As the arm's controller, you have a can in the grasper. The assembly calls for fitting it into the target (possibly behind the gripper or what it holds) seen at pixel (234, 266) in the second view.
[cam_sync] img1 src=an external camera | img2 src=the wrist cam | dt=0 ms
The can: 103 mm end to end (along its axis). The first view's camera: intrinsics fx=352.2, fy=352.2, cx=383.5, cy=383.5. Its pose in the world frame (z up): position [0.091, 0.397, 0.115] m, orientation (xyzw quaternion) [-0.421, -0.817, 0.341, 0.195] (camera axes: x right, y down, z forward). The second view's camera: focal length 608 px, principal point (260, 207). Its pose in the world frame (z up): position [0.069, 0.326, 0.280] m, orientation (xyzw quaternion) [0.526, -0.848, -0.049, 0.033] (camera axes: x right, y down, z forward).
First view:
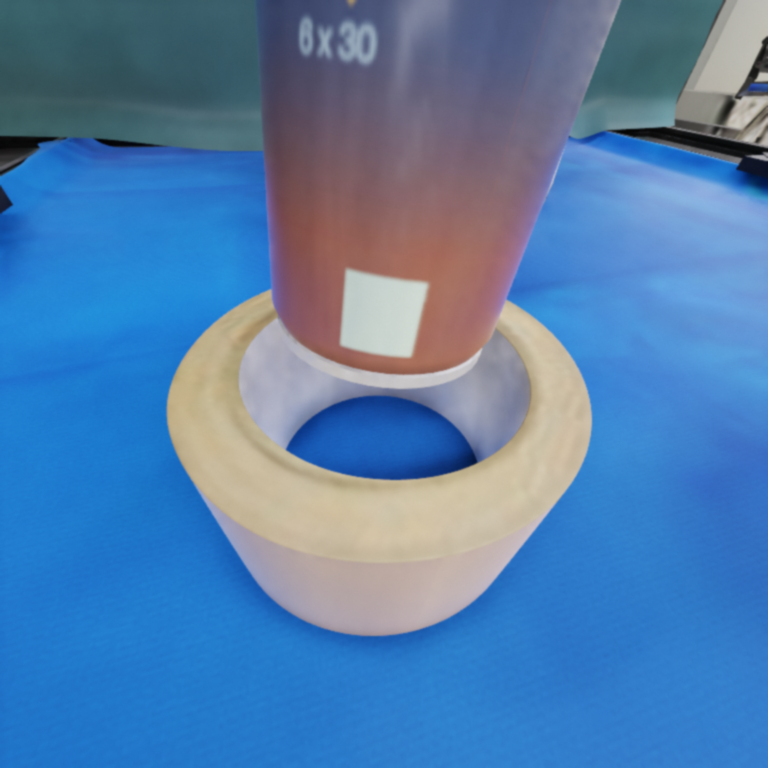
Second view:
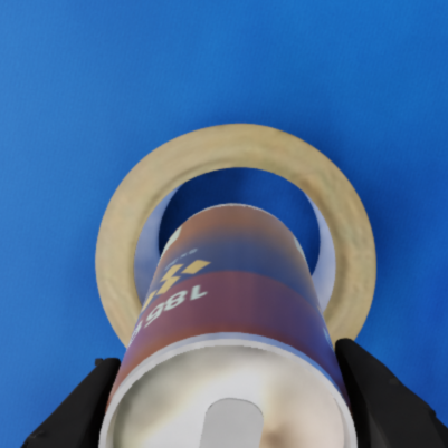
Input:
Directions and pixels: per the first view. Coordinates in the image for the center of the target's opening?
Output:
(384, 359)
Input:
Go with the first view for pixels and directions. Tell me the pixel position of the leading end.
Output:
(382, 324)
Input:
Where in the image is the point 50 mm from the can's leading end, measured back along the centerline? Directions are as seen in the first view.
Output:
(424, 55)
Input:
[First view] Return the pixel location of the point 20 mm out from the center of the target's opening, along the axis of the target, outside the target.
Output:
(387, 293)
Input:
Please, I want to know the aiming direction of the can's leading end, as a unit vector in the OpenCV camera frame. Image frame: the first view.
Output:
[-0.14, 0.78, 0.61]
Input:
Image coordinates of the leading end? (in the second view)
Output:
(233, 270)
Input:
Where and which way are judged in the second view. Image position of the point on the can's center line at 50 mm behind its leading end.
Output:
(232, 333)
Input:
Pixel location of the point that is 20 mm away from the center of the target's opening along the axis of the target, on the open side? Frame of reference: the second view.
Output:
(232, 278)
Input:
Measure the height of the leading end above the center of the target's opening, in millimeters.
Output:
11.5 mm
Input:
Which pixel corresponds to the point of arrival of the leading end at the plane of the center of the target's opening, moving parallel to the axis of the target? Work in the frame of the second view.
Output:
(234, 263)
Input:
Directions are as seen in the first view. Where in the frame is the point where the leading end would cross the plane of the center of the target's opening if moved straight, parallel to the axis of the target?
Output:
(381, 359)
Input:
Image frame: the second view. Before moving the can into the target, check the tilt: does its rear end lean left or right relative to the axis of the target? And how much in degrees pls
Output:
right, 1.6°
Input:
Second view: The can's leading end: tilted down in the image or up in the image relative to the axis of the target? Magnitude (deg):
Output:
up, 8.2°
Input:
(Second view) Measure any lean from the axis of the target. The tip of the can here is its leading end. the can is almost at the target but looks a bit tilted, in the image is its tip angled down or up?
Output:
its tip is angled up.
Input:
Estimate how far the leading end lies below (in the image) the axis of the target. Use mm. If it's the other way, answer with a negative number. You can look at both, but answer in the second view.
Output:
-1.0
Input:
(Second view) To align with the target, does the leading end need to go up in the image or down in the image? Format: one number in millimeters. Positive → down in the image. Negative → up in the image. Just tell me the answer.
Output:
1.0
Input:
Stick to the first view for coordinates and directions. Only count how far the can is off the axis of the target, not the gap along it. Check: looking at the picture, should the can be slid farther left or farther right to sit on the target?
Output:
Farther right
